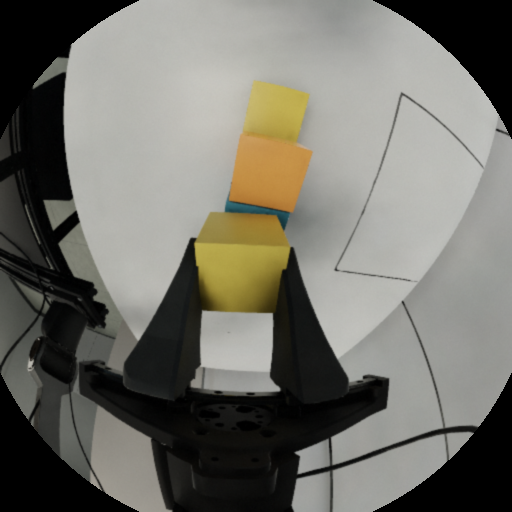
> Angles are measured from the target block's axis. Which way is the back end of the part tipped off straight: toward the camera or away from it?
The back end is tipped toward the camera.

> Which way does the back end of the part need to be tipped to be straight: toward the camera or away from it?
The back end needs to be tipped away from the camera.

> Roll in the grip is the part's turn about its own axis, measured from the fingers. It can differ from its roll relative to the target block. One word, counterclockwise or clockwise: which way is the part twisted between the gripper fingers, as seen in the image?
counterclockwise

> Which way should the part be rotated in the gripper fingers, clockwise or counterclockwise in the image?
Clockwise

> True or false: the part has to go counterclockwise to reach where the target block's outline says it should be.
False.

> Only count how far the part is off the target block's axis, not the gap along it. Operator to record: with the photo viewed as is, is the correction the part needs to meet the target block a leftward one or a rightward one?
Rightward

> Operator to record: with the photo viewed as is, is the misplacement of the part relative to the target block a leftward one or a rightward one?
Leftward

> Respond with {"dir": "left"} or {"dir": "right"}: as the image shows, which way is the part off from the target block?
{"dir": "left"}

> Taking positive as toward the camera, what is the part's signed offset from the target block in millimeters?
-2.1 mm

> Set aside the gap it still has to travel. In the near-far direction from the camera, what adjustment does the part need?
Move it nearer the camera.

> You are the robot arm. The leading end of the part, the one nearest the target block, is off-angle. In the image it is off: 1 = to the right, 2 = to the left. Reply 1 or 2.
2

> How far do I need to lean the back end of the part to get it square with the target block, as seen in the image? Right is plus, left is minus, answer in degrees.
-2°
